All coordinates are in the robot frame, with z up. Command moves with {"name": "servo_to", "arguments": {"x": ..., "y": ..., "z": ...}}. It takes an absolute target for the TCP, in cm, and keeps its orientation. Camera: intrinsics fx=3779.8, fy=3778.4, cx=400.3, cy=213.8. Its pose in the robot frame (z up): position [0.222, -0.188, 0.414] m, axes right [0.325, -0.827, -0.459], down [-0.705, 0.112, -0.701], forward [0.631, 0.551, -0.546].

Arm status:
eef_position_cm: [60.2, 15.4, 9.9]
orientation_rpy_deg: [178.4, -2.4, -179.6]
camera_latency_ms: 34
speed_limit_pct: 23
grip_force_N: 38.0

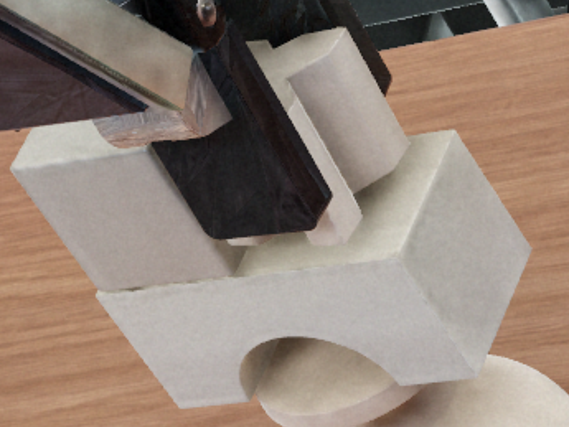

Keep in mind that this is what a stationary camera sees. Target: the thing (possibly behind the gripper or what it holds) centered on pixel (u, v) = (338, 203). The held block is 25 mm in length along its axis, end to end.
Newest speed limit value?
23%
